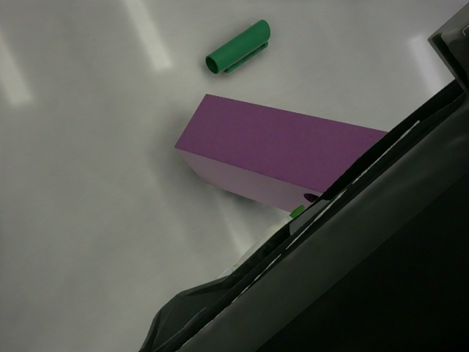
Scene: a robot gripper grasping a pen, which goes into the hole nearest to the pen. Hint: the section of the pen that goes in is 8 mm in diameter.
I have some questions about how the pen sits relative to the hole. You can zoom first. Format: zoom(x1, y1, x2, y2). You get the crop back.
zoom(250, 150, 350, 250)
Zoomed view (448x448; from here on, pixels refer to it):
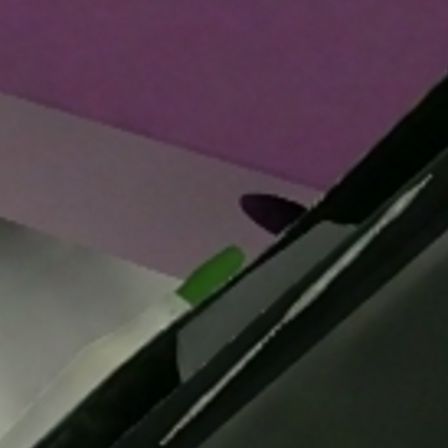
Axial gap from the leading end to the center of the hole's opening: 0.0058 m
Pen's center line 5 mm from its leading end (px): [202, 291]
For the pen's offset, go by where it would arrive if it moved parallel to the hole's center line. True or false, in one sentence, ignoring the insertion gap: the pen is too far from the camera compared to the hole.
False, it is not too far from the camera.
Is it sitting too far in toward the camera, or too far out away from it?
Too far in toward the camera
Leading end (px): [240, 248]
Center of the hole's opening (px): [294, 224]
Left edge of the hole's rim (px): [239, 198]
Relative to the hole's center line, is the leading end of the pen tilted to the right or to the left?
Right
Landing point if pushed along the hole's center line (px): [267, 190]
